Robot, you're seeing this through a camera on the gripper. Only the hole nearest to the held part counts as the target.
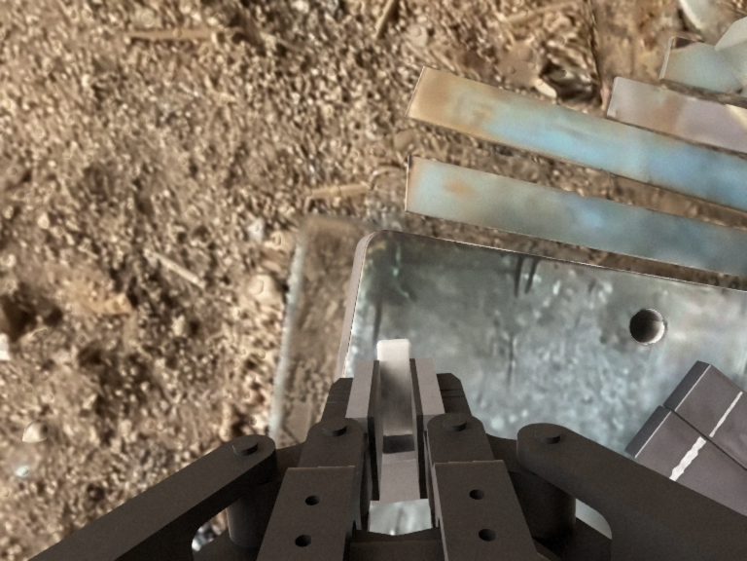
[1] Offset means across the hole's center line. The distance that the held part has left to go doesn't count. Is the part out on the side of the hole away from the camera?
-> No
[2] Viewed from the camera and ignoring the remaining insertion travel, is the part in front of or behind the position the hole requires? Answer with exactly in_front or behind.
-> in_front
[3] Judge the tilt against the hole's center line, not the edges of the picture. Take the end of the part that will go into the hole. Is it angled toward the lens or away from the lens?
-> Toward the lens
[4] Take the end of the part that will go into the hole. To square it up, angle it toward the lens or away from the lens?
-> Away from the lens
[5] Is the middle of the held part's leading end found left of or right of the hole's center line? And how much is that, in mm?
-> Right, 0.4 mm
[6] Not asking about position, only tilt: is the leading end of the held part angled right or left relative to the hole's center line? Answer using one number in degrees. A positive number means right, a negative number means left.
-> 0
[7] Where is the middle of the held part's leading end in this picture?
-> (399, 432)
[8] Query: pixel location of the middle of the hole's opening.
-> (398, 443)
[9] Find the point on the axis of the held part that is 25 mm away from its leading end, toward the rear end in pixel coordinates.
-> (394, 350)
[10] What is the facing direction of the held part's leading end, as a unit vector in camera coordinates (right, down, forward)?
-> [0.06, 0.99, 0.10]
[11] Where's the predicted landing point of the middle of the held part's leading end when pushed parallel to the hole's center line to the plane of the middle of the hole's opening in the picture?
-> (399, 449)
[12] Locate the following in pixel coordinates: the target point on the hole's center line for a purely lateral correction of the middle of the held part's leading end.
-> (397, 426)
